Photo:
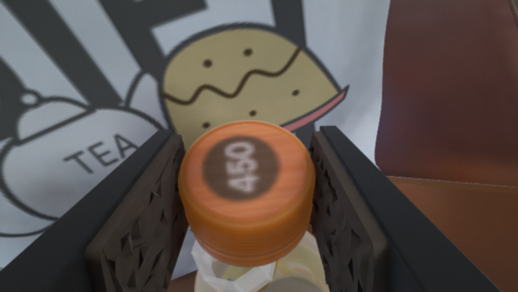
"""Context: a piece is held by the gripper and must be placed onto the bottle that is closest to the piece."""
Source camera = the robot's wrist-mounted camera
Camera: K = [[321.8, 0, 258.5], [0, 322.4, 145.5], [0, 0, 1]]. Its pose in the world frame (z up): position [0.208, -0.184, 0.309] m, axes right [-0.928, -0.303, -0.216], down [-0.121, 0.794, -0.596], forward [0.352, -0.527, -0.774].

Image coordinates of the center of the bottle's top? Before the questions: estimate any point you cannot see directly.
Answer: [230, 243]

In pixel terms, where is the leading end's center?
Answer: [249, 207]

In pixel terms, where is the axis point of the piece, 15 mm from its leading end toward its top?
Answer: [247, 175]

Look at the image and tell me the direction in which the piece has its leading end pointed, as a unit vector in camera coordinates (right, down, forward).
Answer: [0.02, 0.64, 0.76]

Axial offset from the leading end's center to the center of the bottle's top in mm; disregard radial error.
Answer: 21.4 mm

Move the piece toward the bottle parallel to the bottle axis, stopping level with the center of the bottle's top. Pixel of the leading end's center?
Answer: [265, 237]

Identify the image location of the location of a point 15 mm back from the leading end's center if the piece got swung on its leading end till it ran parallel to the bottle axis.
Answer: [234, 178]

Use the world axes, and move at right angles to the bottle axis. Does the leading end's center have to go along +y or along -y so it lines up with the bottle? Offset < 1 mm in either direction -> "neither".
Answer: +y

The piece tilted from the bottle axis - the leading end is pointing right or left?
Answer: Left

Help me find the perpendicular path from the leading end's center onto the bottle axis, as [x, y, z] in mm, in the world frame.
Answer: [10.8, 4.4, 0.0]

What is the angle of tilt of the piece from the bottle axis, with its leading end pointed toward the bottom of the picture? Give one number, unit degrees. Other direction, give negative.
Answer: 3

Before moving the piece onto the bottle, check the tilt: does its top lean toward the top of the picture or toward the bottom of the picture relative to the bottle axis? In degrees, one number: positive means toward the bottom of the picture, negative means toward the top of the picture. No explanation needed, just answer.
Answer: -3

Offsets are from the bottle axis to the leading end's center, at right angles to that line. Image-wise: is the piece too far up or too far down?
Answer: Too far up

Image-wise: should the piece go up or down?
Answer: Down

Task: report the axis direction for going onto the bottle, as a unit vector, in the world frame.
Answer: [0.00, 0.00, -1.00]
